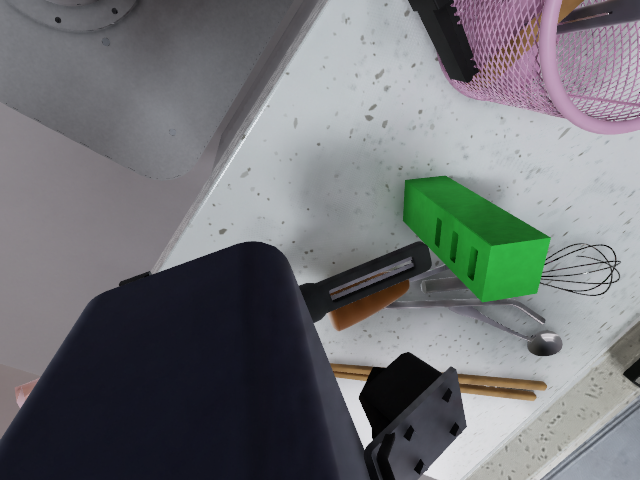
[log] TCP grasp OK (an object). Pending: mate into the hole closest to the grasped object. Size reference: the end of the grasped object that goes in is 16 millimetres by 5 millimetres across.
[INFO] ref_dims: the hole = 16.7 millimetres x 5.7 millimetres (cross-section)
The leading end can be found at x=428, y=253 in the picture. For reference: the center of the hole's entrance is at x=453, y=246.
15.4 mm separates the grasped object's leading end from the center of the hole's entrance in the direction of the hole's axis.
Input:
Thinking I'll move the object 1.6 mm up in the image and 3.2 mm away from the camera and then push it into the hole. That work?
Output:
No. Swing the object's tail end 14° up in the image and 4° towards the camera, pivoting on its leading end. Twist it 4° clockwise, as seen from its tail end. Then make that move, and push it straight in.
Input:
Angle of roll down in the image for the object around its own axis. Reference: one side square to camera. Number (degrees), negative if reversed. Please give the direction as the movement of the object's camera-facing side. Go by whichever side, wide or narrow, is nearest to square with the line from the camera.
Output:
33
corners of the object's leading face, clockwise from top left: x=423, y=239, x=428, y=243, x=433, y=267, x=428, y=263
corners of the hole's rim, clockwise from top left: x=452, y=229, x=458, y=234, x=454, y=263, x=449, y=258
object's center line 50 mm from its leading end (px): x=335, y=292
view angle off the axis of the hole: 63°
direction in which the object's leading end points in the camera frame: [0.93, -0.37, 0.08]
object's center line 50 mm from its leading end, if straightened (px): x=329, y=267
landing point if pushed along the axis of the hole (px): x=457, y=249
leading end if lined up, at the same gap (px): x=425, y=250
